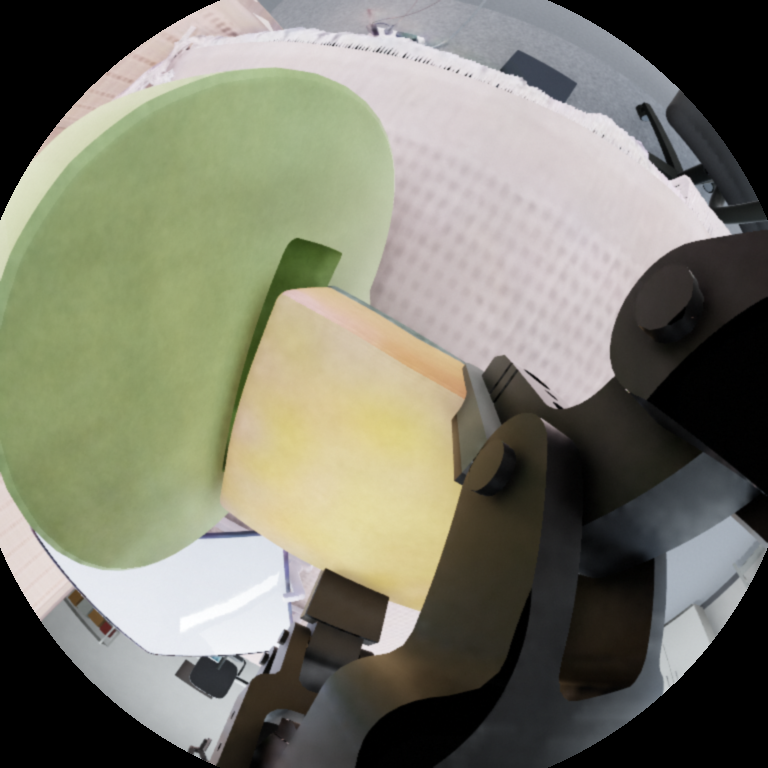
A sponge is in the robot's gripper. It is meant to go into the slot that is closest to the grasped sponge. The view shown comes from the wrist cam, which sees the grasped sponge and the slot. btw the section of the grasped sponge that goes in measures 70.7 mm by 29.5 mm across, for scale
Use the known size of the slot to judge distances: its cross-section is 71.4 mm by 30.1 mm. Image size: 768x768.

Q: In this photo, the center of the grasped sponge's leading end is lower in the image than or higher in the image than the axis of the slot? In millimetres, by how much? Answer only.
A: lower, 10.4 mm
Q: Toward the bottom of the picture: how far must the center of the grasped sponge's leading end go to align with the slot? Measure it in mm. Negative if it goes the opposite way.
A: -10.4
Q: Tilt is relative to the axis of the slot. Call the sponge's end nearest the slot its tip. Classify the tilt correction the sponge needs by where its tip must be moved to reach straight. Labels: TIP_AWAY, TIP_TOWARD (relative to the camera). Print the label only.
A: TIP_AWAY
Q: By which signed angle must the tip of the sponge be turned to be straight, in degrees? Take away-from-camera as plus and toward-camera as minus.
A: +2.7°
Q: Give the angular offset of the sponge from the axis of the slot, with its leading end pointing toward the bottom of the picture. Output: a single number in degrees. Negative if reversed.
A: -0.5
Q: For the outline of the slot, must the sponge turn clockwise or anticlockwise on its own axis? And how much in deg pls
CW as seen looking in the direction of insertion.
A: clockwise, 0.6°
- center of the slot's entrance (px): (273, 366)
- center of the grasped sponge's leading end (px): (261, 403)
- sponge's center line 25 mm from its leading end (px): (338, 453)
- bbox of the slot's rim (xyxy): [220, 235, 343, 476]
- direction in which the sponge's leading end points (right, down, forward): [-0.86, -0.52, 0.00]
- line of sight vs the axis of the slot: 67.0°
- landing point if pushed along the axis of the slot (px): (252, 397)
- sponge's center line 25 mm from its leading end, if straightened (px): (338, 452)
